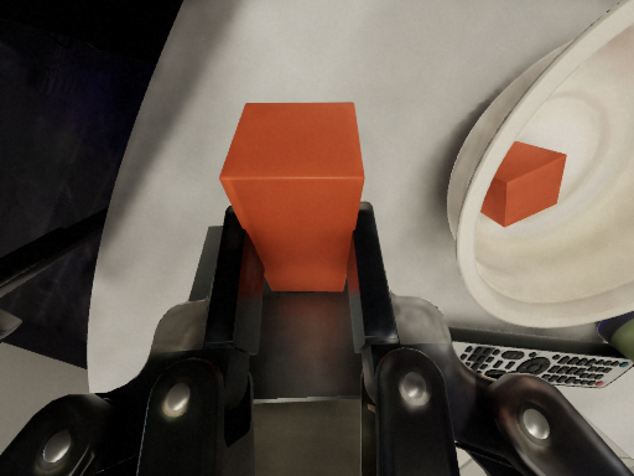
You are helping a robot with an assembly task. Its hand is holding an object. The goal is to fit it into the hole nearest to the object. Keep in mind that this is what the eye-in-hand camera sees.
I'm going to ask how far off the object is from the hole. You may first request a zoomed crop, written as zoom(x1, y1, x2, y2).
zoom(180, 140, 420, 380)
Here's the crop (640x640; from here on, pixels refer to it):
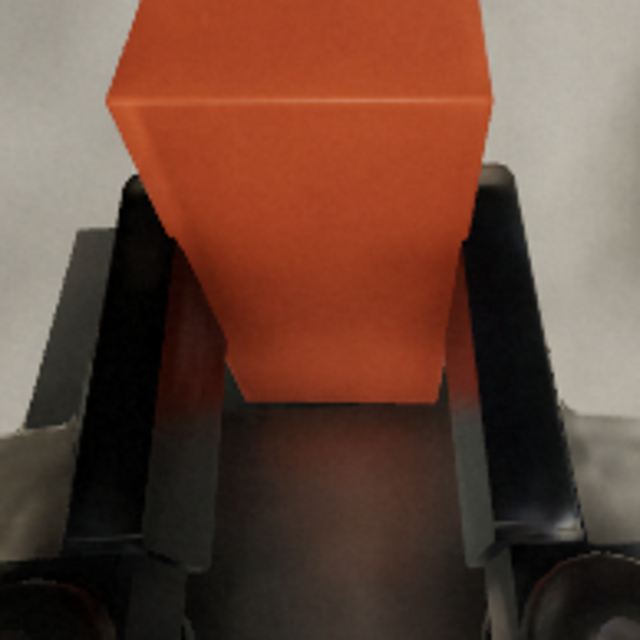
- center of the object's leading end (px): [343, 318]
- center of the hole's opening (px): [267, 323]
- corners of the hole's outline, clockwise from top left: [187, 252], [355, 245], [360, 406], [163, 414]
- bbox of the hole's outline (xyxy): [163, 245, 360, 414]
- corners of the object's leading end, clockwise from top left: [264, 244], [430, 245], [437, 404], [244, 403]
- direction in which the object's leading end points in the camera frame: [0.02, 0.56, 0.83]
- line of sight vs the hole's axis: 30°
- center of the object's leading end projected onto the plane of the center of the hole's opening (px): [344, 323]
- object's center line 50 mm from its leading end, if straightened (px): [318, 70]

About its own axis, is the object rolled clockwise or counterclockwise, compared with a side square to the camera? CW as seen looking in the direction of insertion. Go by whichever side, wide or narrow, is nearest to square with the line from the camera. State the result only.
clockwise

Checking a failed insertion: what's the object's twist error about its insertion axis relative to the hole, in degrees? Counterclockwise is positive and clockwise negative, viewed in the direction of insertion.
-3°

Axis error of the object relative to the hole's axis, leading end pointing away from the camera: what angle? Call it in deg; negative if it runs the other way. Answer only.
0

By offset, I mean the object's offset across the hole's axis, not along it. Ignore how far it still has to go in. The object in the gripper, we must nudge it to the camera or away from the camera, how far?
Away from the camera, 3.1 mm.
